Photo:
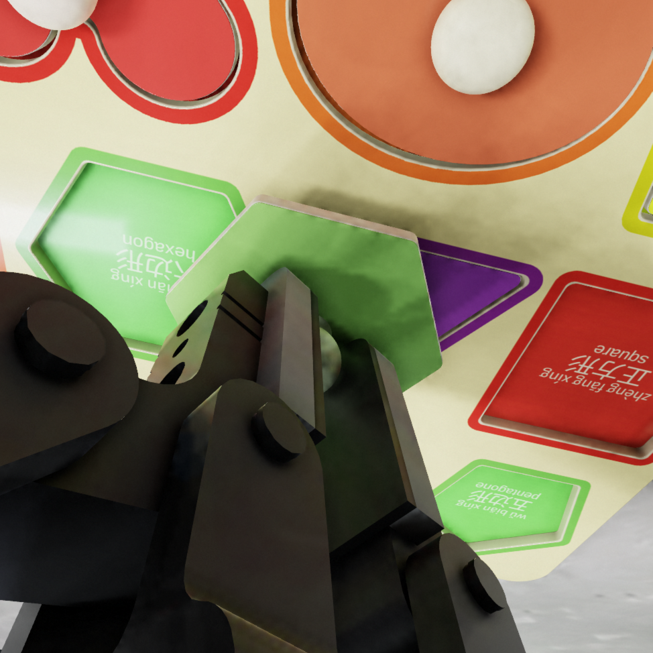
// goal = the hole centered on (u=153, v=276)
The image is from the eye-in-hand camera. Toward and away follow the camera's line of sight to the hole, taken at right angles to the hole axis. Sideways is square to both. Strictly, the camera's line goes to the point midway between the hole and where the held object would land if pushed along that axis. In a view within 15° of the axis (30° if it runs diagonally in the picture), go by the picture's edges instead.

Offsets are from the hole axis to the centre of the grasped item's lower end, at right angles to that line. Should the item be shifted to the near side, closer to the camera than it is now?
No
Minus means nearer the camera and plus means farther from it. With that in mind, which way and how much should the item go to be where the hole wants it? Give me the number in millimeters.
+14.8 mm
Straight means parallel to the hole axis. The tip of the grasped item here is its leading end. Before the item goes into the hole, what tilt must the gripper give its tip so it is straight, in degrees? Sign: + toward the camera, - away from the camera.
+3°
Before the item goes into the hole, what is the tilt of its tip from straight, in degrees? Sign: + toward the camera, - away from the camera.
-3°
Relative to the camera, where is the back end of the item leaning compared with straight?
Toward the camera
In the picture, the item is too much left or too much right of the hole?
Too much right
